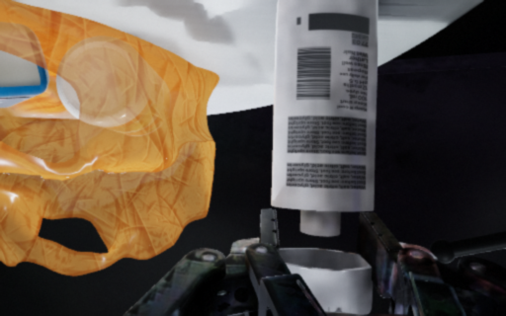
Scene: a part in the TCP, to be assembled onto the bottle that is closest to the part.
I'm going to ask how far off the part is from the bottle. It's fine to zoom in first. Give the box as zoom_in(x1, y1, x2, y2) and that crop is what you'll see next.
zoom_in(260, 166, 410, 316)
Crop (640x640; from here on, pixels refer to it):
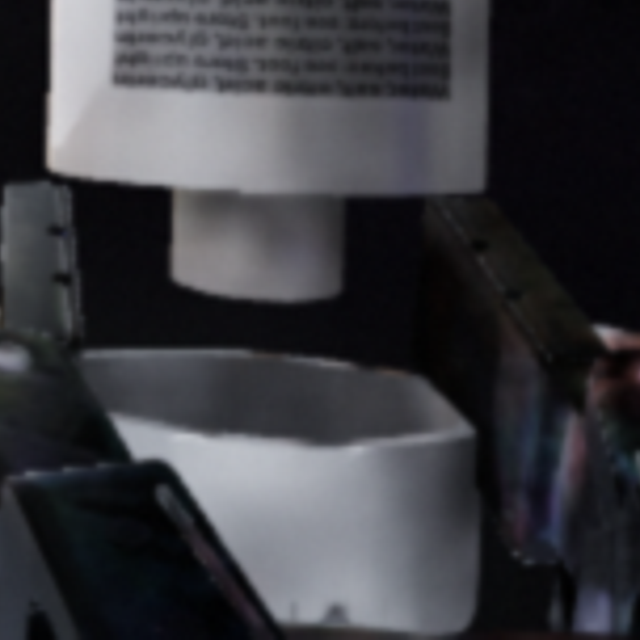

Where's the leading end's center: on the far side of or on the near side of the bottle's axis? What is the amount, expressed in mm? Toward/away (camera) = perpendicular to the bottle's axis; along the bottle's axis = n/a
Unclear from this view: probably between 5.0 mm to the near side and 7.0 mm to the far side. I'd look again from closer, or from another side.

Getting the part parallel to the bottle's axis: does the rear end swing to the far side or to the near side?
Near side

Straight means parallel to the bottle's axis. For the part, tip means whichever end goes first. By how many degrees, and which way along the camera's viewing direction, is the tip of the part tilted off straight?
3° toward the camera

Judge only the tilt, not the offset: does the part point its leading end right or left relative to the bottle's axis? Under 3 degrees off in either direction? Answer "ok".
ok
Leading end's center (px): (256, 390)
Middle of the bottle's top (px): (255, 283)
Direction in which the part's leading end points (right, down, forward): [0.05, -1.00, -0.03]

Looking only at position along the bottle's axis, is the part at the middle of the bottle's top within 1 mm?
No
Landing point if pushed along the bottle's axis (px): (259, 285)
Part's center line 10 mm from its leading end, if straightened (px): (254, 485)
